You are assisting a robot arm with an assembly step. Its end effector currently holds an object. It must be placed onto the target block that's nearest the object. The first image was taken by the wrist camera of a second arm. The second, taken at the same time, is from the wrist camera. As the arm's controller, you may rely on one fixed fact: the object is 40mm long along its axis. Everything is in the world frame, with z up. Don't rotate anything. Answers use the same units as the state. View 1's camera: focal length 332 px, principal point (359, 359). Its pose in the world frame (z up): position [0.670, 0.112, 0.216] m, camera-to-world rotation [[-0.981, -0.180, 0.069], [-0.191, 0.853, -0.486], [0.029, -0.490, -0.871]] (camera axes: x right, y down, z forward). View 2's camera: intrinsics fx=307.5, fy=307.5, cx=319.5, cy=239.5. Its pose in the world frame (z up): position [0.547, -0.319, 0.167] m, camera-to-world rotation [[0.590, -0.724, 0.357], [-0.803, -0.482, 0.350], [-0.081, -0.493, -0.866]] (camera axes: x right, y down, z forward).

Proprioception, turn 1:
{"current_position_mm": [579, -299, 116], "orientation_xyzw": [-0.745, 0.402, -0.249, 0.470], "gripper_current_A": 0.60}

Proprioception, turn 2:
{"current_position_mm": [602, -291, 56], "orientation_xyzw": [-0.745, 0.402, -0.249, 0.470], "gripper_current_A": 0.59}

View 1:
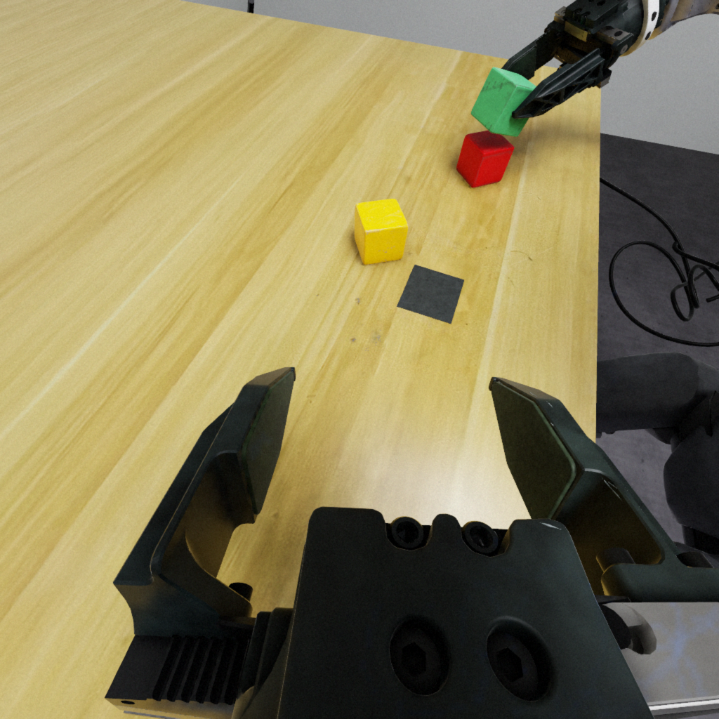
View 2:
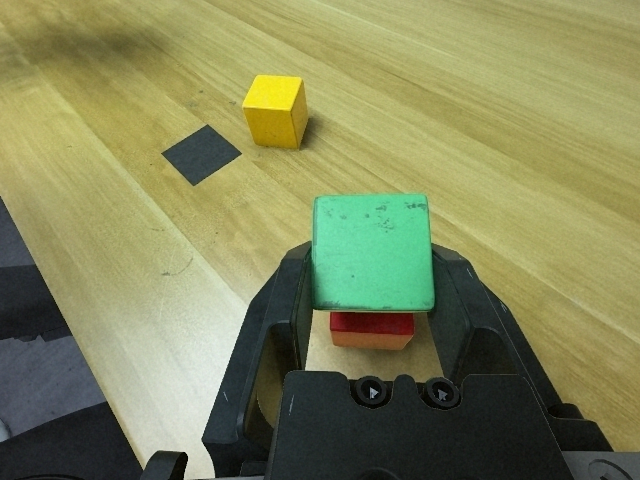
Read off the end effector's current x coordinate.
602
